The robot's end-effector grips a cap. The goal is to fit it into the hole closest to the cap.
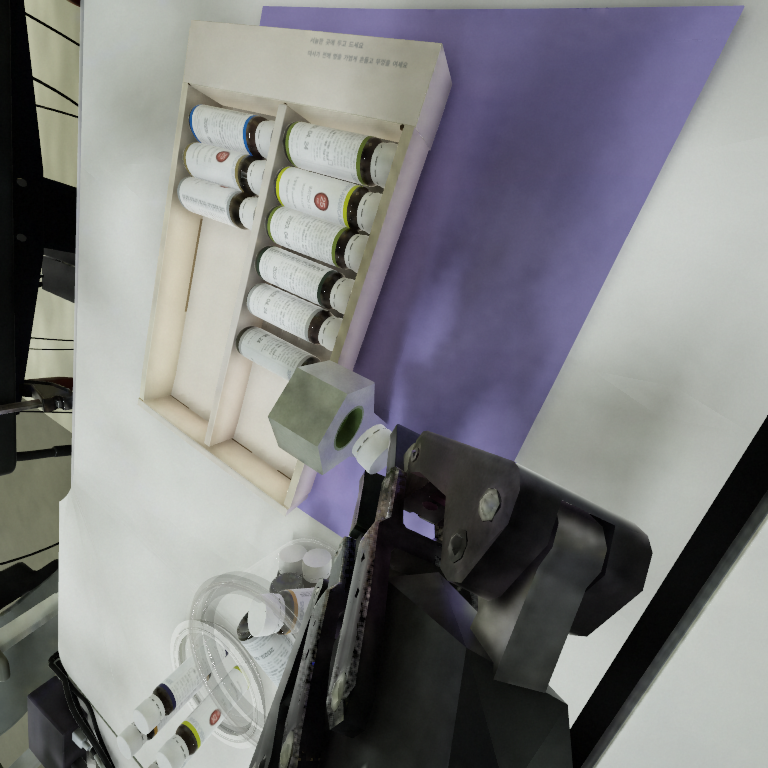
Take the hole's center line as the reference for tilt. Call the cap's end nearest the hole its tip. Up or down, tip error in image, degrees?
Up 16.0°
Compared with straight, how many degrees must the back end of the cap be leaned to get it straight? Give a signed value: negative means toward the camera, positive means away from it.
+4.1°
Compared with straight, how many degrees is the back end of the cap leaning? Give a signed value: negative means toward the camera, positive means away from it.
-4.1°
